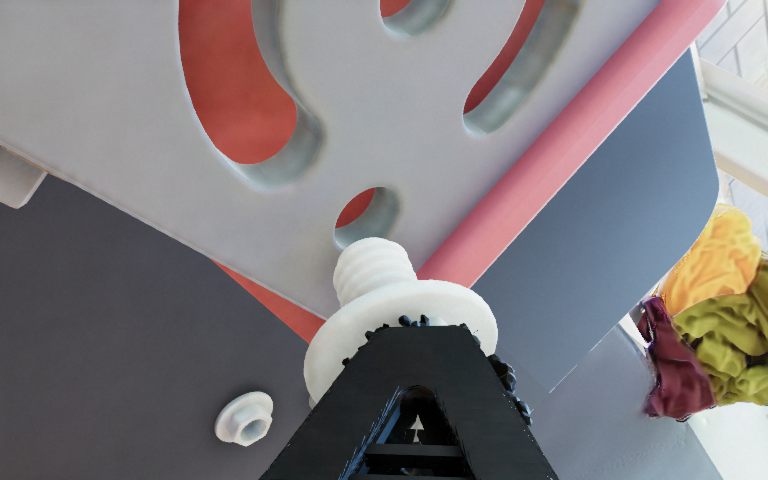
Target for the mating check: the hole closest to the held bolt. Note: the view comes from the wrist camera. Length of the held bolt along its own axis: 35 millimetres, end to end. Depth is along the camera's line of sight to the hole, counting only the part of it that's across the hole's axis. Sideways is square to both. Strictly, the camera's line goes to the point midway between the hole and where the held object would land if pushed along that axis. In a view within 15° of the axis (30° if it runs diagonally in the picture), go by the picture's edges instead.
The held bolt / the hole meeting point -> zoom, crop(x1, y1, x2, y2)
crop(210, 150, 450, 390)
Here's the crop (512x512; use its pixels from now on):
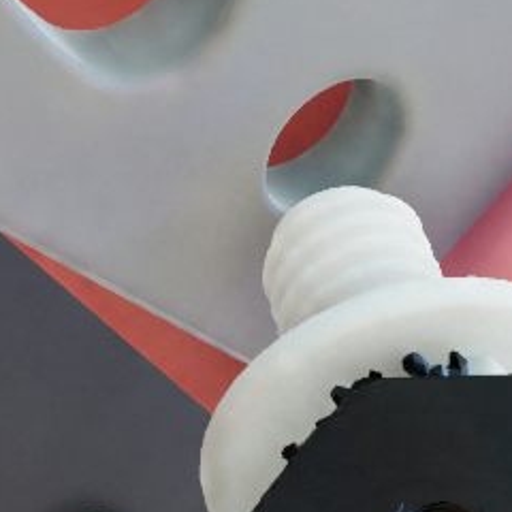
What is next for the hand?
Tilt the held bolt's rear end 17.0° toward the top of the picture and 10.2° further from the camera, pivoting on its leading end. Move the held bolt 0.0057 m toward the top of the picture and 0.0024 m further from the camera. Then push it straight in.
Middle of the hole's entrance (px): [337, 151]
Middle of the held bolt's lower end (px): [340, 239]
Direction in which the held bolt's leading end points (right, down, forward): [-0.26, -0.65, 0.72]
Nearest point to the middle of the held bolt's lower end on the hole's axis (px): [394, 205]
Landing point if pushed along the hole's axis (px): [283, 182]
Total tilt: 19.7°
